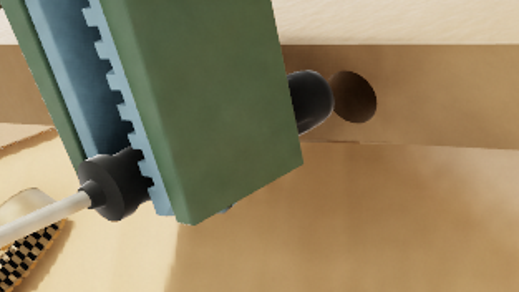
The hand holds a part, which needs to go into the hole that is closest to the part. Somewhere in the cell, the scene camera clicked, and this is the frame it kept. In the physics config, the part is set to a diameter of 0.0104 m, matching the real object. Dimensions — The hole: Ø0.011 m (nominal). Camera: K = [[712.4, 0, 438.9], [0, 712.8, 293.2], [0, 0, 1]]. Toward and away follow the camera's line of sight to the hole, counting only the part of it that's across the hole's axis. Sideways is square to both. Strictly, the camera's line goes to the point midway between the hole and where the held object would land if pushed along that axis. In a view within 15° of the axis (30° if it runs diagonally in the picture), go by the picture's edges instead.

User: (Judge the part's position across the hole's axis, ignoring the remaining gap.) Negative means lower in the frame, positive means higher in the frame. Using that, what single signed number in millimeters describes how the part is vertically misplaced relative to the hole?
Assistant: +4.8 mm

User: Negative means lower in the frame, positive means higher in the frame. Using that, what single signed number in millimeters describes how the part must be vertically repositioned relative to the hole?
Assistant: -4.8 mm

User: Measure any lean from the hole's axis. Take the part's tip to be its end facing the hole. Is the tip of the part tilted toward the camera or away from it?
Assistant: toward

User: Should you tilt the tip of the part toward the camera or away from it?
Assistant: away

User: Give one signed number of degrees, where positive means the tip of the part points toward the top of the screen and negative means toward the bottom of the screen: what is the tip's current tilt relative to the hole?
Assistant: -12.8
